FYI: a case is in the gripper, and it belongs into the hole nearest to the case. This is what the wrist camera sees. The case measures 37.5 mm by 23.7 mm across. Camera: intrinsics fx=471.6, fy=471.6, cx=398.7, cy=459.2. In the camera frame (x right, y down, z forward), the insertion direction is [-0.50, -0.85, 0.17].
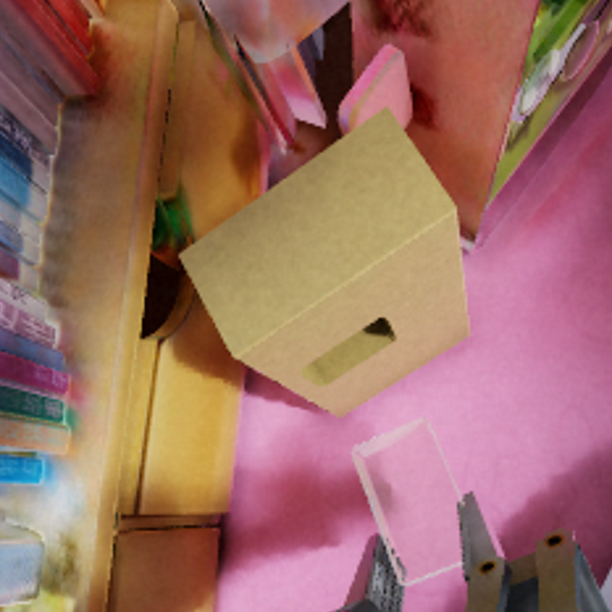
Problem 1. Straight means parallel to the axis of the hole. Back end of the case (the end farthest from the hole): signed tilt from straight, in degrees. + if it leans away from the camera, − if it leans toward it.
-6°
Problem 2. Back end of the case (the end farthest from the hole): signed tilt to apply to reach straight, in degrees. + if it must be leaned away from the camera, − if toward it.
6°
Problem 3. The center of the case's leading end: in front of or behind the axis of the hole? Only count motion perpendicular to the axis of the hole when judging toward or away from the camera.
behind
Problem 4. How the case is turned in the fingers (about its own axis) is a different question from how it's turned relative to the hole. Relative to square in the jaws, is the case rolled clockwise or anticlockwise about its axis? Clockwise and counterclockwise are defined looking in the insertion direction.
clockwise
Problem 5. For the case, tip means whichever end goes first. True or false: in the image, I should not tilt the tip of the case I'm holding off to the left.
False
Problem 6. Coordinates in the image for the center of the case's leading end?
(391, 436)
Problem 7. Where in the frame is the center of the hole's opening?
(350, 354)
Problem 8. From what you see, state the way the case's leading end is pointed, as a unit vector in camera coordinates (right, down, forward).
[-0.36, -0.89, 0.27]
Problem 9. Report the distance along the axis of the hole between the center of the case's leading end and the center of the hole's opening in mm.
34 mm
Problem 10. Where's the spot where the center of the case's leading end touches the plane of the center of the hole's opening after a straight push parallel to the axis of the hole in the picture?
(355, 375)
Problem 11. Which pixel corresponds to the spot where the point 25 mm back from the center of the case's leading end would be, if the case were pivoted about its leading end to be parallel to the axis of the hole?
(419, 484)
